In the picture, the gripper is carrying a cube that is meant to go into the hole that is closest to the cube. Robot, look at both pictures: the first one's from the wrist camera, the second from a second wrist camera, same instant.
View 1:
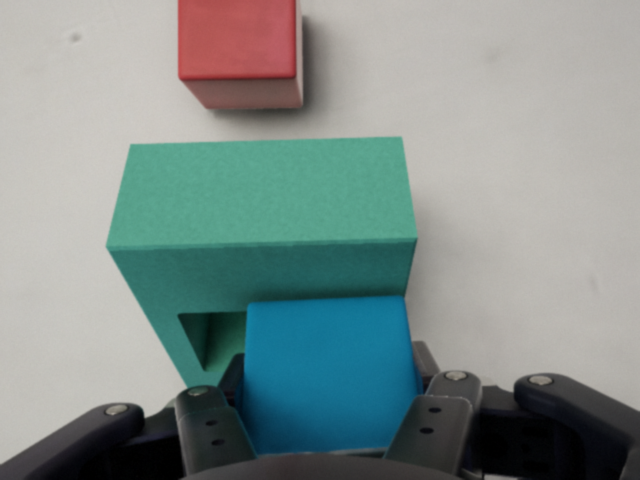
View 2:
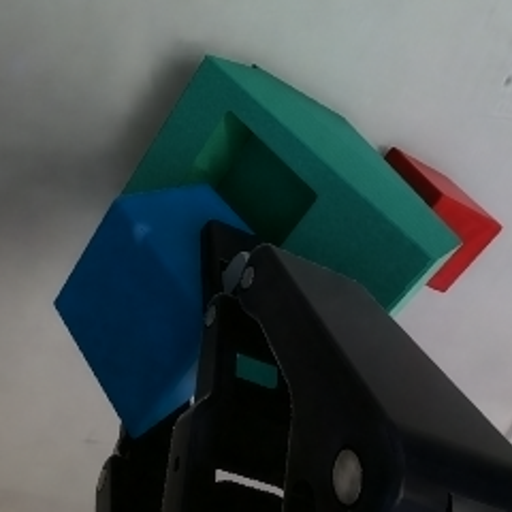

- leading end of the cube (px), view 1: [327, 335]
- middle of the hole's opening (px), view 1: [259, 343]
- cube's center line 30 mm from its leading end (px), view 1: [331, 419]
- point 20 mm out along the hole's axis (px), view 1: [257, 395]
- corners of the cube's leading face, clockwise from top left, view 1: [247, 300], [404, 292], [393, 365], [264, 371]
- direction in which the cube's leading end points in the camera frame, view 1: [-0.04, -0.78, 0.63]
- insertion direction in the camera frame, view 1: [-0.02, -0.81, 0.58]
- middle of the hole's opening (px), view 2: [235, 198]
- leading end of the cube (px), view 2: [216, 273]
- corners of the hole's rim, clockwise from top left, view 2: [228, 108], [319, 196], [241, 296], [168, 200]
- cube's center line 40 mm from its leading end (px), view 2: [144, 304]
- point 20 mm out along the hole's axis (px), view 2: [203, 202]
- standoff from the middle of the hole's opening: 4.2 mm
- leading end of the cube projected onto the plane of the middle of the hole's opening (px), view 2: [222, 271]
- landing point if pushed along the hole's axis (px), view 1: [326, 324]
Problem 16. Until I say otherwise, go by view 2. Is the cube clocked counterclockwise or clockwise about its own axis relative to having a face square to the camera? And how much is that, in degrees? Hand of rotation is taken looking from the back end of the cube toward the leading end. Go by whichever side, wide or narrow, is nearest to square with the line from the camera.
counterclockwise, 25 degrees
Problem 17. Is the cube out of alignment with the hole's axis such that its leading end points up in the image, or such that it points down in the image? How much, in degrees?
up, 3 degrees
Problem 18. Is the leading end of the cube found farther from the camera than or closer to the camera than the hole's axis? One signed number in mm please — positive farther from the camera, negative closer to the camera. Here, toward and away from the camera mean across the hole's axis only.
12.9
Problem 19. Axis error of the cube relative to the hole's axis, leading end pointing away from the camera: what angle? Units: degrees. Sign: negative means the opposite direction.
1
